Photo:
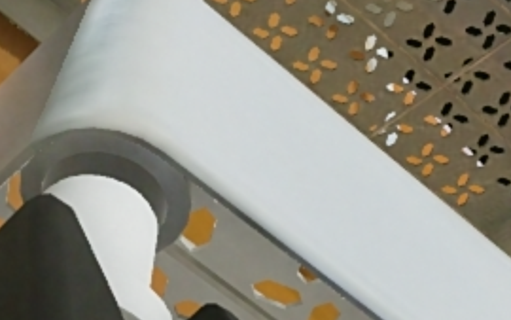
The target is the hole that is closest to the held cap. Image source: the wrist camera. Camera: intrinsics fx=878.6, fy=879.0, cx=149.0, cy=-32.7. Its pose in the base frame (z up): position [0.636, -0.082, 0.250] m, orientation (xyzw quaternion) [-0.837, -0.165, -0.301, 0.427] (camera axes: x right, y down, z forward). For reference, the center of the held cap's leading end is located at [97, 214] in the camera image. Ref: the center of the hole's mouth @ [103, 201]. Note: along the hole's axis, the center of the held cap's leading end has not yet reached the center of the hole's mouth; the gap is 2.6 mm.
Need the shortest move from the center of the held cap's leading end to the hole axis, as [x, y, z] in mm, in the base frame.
[0.5, -0.1, -0.4]
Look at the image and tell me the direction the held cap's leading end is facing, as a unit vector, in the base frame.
[0.10, 0.99, 0.05]
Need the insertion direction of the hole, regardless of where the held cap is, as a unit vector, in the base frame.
[0.15, 0.99, 0.00]
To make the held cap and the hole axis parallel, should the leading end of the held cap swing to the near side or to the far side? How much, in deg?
far side, 4°
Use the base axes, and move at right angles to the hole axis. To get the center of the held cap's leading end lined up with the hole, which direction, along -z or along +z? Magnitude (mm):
0 mm
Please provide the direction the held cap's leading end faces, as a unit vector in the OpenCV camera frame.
[0.13, -0.56, 0.82]
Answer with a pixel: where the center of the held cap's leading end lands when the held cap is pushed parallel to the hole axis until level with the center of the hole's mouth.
[102, 196]
